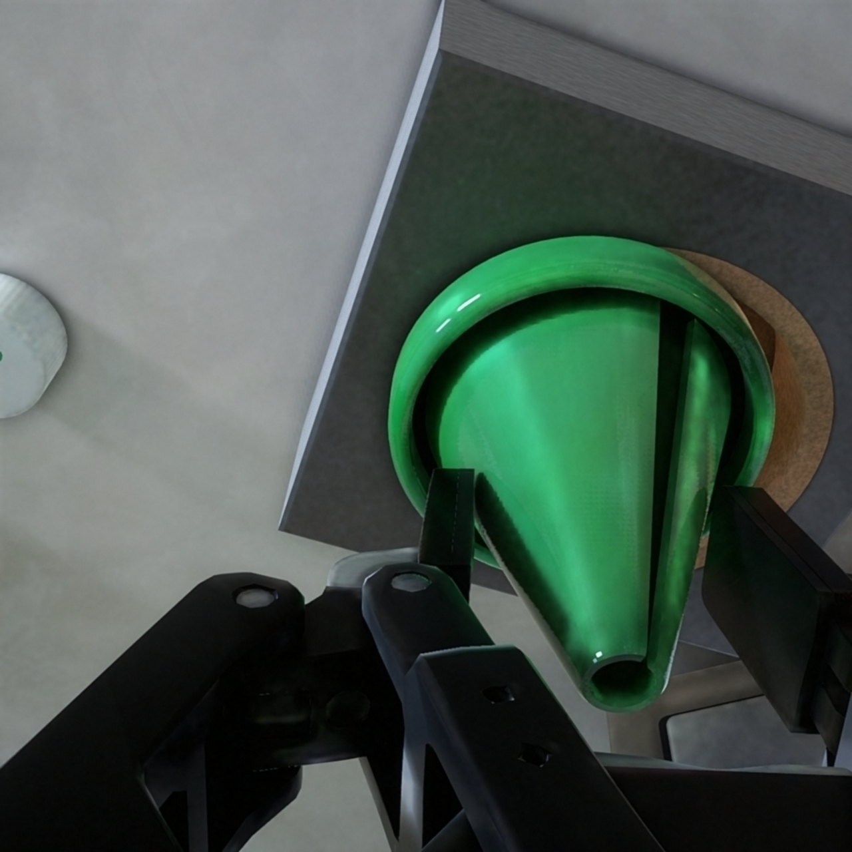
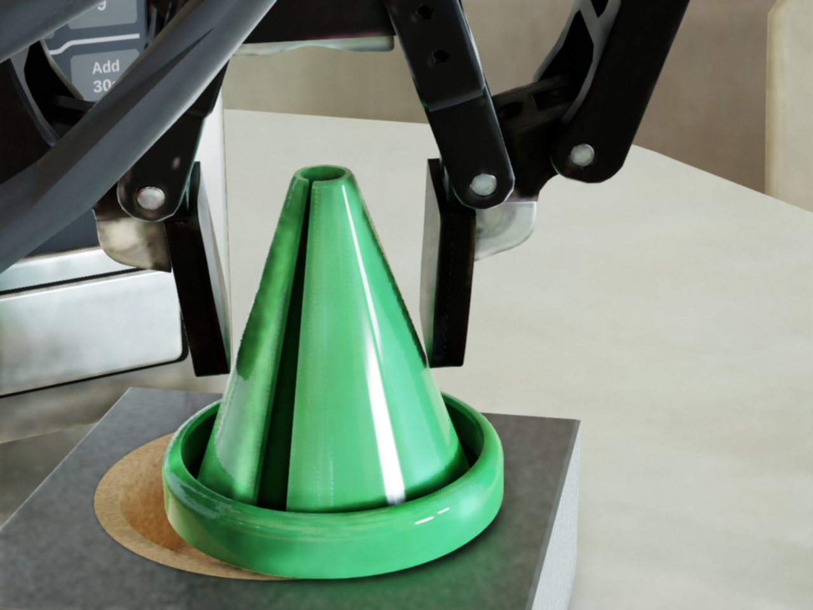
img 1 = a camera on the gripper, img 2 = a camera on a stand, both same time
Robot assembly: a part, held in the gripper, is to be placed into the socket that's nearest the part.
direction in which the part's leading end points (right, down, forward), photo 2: [0.02, 0.93, 0.38]
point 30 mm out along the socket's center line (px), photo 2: [284, 354]
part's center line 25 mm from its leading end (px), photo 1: [588, 486]
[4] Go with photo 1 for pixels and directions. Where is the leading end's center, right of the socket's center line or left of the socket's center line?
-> left
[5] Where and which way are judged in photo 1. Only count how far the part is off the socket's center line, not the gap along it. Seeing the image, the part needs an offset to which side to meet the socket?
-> The right
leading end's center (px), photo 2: [334, 491]
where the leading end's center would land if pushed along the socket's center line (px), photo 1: [574, 401]
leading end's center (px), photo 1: [574, 407]
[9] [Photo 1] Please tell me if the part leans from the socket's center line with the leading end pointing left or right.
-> left
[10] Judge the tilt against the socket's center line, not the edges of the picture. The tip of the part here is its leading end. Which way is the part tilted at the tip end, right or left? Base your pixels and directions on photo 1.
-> Left
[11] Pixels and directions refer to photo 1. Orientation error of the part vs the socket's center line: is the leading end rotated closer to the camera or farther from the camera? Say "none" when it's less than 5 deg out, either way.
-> none
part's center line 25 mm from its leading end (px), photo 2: [330, 382]
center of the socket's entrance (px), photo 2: [288, 487]
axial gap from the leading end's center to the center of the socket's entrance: 2.1 mm
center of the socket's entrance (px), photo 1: [617, 435]
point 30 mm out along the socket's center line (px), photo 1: [635, 539]
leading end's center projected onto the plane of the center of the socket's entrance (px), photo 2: [334, 501]
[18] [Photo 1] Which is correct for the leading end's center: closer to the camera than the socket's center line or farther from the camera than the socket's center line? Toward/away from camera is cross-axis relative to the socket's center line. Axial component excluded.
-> closer
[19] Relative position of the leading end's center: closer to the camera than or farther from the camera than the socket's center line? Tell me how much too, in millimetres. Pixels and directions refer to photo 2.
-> 7.1 mm closer
